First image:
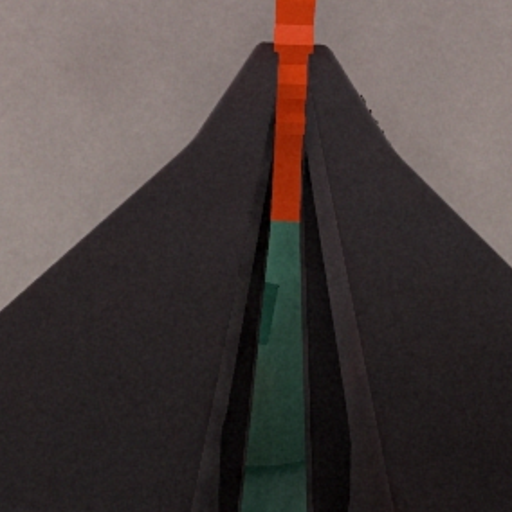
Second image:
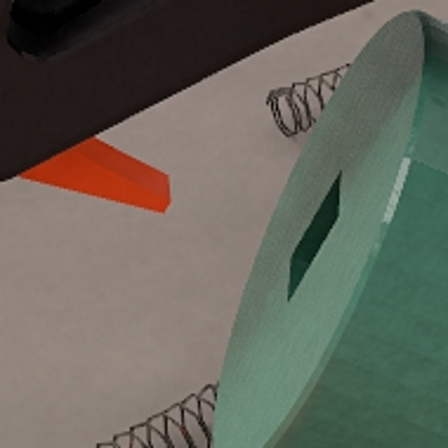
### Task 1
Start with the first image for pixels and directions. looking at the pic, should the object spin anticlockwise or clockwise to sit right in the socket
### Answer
clockwise
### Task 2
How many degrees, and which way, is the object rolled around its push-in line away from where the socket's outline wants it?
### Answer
8° counterclockwise.
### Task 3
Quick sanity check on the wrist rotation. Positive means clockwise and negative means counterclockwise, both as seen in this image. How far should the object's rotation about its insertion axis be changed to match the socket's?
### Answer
8°
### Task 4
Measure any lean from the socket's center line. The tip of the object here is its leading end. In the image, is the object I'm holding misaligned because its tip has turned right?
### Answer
Yes
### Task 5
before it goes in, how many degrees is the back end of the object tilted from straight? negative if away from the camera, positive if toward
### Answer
+7°
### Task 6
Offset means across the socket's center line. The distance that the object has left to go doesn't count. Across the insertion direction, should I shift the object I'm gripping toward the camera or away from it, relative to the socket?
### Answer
I should shift it toward the camera.
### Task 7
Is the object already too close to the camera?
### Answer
No
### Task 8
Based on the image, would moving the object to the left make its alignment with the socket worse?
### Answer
No
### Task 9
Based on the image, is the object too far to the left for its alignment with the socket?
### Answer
No
